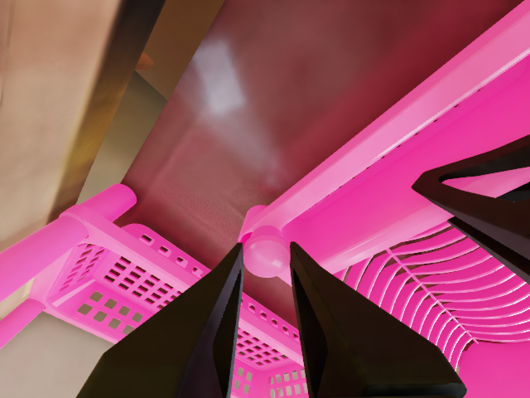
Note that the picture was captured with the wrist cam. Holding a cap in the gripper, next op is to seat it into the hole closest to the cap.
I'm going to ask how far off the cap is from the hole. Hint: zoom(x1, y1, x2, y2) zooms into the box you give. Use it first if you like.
zoom(210, 160, 310, 260)
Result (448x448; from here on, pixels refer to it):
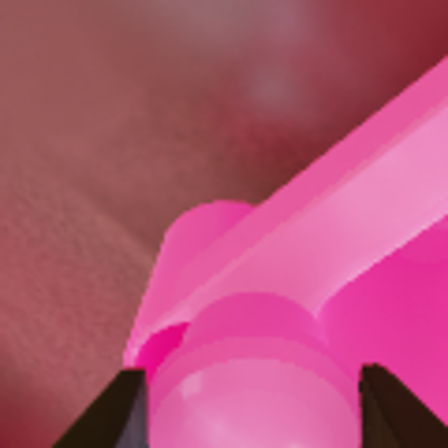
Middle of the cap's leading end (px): (254, 355)
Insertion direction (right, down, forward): [0.13, -0.52, 0.85]
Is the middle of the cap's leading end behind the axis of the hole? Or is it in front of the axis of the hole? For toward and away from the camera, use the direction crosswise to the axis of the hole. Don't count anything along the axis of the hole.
In front
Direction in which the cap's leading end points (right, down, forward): [0.01, -0.39, 0.92]
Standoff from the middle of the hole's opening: 6 mm
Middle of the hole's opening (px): (206, 377)
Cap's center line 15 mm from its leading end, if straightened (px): (241, 432)
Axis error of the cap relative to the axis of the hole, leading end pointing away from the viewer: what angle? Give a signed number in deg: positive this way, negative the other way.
9
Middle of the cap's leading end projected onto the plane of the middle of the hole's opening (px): (258, 330)
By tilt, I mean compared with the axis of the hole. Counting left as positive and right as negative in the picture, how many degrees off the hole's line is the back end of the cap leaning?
-5°
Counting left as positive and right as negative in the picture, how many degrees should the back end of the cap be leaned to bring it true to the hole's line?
5°
